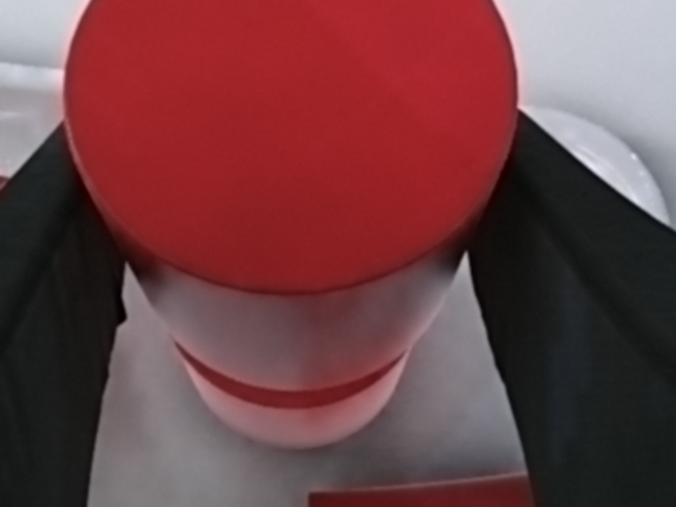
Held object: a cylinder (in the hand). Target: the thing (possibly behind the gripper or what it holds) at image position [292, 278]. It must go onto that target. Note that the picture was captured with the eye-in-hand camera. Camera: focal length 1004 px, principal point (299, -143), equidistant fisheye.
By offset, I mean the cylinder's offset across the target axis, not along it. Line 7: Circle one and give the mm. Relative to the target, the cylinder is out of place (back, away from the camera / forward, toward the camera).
Forward, toward the camera, 3 mm

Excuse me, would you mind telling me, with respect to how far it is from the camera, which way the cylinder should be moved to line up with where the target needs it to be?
Farther from the camera

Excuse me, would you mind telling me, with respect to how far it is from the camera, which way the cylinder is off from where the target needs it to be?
Too near the camera

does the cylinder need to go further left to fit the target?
yes
